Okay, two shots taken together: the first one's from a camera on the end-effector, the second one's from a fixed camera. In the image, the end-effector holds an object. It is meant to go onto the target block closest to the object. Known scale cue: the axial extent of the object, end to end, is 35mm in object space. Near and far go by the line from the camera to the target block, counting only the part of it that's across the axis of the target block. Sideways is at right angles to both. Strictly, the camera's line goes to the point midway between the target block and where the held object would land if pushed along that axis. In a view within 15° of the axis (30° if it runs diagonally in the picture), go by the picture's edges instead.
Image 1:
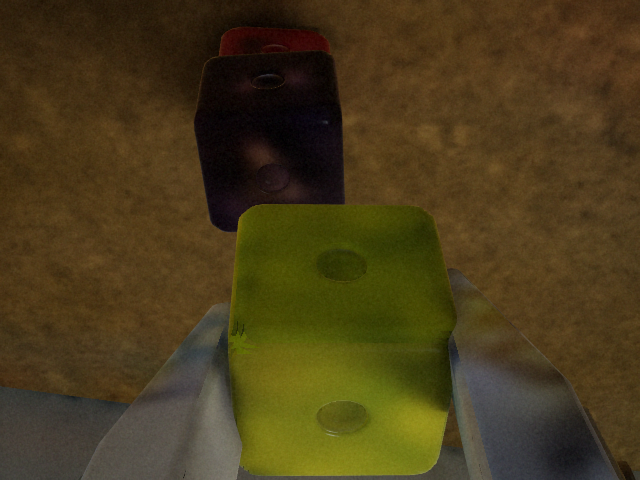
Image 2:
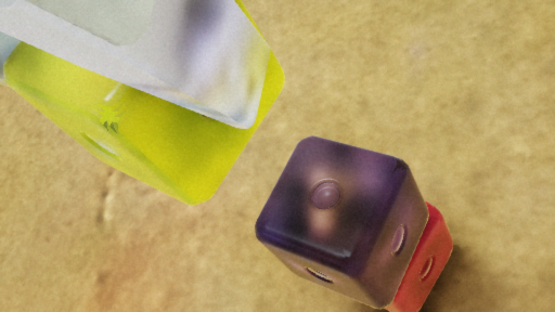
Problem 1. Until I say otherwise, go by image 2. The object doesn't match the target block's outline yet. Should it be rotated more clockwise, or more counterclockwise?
It should be rotated more counterclockwise.
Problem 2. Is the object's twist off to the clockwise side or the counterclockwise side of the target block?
clockwise
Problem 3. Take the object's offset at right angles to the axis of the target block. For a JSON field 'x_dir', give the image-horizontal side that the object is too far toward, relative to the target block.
left
